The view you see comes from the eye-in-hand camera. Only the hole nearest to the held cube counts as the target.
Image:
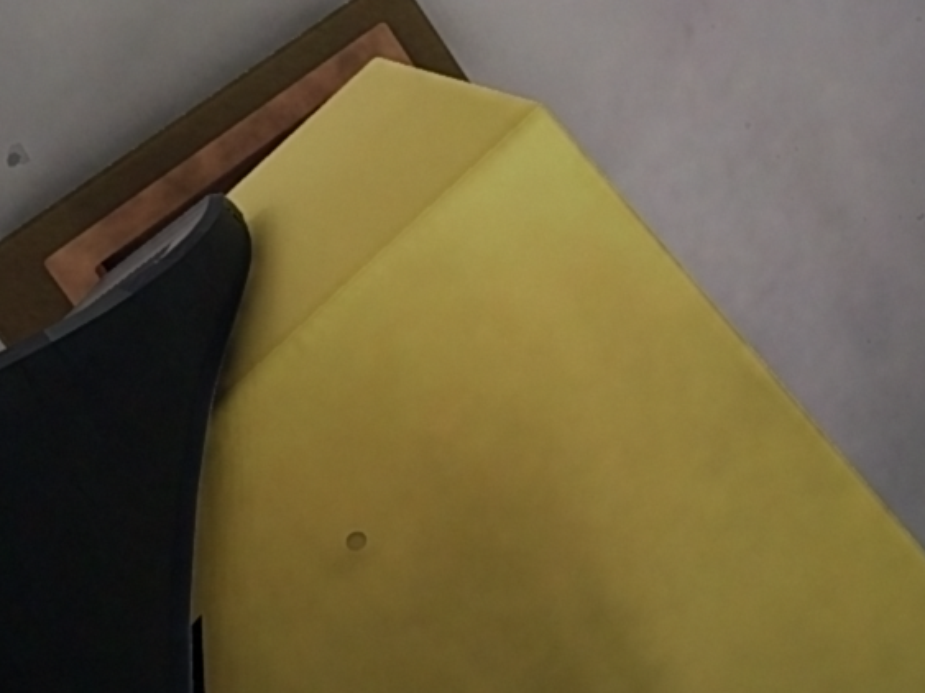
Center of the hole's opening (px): x=339, y=300
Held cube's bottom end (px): x=362, y=330
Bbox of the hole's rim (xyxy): [92, 63, 556, 552]
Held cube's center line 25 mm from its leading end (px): x=397, y=420
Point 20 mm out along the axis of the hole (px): x=373, y=330
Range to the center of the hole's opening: 13.4 cm
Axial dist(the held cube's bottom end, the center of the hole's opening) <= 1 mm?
No
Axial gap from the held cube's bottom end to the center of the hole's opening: 17.8 mm
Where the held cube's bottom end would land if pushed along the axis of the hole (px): x=334, y=304
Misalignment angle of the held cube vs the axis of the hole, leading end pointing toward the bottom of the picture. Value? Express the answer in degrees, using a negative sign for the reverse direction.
-9.4
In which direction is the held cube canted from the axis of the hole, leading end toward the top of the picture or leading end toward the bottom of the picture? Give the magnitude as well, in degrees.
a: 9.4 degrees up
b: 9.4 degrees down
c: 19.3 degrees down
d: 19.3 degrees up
a
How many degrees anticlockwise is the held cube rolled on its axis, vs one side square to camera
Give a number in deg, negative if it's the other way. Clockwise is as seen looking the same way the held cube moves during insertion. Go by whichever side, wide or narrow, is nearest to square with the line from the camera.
21.2
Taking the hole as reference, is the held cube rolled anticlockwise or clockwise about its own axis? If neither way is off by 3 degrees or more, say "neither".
Anticlockwise
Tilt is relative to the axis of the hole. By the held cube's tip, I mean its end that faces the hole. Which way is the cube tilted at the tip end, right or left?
Right
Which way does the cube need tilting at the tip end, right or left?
Left
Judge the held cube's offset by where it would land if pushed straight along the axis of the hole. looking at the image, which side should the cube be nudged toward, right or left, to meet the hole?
right
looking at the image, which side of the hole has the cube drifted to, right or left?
left
